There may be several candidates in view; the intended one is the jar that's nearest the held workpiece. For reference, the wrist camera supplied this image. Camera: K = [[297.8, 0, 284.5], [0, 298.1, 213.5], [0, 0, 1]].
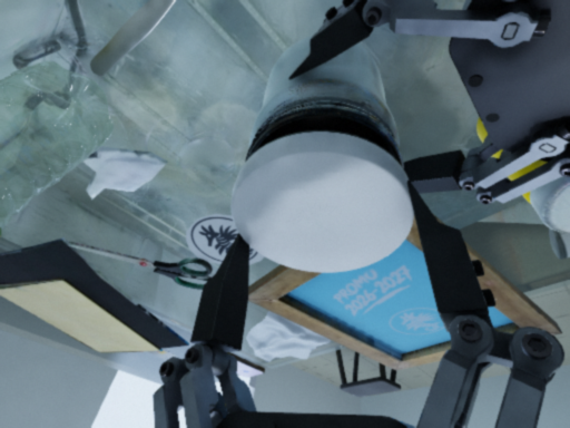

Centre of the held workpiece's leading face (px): (319, 206)
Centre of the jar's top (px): (321, 186)
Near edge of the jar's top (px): (322, 111)
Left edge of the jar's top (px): (244, 186)
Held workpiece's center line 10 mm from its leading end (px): (318, 221)
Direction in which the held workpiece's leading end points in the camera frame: [0.12, -0.73, 0.68]
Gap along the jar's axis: 16 mm
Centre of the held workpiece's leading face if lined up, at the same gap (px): (320, 206)
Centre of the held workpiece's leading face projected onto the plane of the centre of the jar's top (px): (320, 186)
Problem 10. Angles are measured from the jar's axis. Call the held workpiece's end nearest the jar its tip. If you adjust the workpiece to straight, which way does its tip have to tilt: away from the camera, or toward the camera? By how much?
Away from the camera, 3.2 degrees
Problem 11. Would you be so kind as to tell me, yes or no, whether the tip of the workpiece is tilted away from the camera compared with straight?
No
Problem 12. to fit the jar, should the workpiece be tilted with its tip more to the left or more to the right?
left
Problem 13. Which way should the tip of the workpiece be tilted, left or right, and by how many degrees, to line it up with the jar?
Left, 1.5 degrees
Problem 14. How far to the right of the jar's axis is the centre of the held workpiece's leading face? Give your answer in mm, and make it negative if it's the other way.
-1
